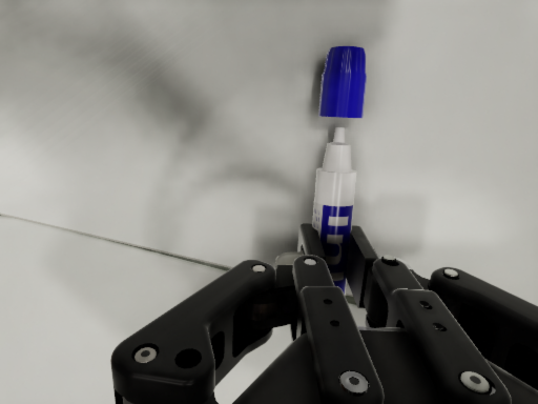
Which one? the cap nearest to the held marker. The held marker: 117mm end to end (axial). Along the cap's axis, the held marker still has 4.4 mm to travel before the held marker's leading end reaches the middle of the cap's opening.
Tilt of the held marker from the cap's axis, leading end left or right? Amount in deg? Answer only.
0°

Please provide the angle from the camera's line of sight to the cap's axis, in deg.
90

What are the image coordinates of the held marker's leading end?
[340, 127]

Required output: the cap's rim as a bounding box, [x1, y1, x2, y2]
[322, 116, 358, 118]

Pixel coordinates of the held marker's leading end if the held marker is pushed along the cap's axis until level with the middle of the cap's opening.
[341, 117]

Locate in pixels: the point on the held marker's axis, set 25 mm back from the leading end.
[335, 184]

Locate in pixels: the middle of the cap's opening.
[340, 117]
